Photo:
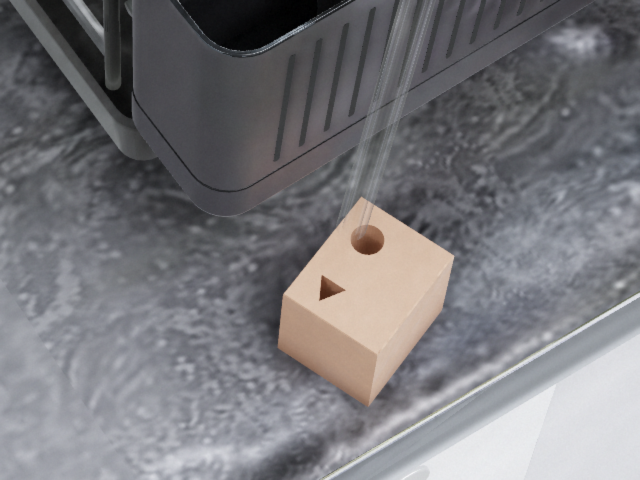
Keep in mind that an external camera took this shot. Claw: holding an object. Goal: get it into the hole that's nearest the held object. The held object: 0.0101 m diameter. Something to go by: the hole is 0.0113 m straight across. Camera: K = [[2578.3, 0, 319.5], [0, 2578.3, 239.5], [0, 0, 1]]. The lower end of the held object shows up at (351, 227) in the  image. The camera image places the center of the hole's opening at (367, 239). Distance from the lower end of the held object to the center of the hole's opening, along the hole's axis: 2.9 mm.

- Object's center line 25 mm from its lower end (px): (363, 185)
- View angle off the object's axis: 34.8°
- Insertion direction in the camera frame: [-0.06, 0.46, 0.88]
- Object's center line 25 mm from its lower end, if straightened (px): (356, 191)
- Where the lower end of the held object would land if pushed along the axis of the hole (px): (350, 231)

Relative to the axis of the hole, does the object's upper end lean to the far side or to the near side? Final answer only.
Far side

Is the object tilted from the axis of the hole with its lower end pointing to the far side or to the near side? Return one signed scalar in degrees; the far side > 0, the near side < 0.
-6.2

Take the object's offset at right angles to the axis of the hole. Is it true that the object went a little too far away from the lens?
Yes

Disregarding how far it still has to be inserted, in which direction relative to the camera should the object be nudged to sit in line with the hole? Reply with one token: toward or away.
toward

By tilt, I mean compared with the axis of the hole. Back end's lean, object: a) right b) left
a

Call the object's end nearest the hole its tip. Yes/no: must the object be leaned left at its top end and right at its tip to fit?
yes
